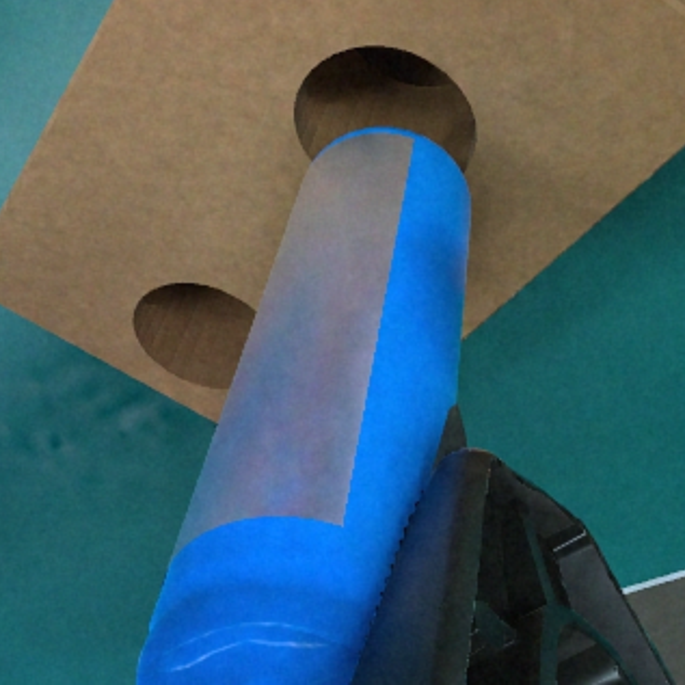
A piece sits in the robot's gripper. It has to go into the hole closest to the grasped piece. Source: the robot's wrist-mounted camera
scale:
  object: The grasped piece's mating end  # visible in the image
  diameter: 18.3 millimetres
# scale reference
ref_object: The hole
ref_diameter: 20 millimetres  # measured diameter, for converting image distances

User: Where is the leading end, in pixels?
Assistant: [386, 200]

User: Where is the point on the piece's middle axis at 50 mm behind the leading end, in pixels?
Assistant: [315, 540]

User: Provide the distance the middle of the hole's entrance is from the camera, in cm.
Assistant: 12.2 cm

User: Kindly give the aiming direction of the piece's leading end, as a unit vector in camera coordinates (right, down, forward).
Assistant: [0.10, -0.55, 0.83]

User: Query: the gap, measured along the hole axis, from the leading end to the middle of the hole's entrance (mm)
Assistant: 4.9 mm

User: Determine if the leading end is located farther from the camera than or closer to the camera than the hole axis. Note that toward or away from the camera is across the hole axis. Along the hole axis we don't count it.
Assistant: farther

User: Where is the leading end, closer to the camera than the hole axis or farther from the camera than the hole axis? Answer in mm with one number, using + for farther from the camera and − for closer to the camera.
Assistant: 5.4

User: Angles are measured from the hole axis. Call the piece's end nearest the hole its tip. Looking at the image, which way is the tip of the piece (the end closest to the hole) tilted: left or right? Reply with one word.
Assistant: left

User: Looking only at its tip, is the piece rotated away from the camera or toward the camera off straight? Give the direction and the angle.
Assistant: Away from the camera, 11°

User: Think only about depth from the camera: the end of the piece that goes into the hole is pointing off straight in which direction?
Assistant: Away from the camera

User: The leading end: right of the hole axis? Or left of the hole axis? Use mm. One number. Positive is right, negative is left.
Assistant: 2.6

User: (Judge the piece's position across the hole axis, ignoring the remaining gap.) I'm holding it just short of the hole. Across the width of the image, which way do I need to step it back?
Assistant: To the left.

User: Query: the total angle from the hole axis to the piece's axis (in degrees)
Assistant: 11°
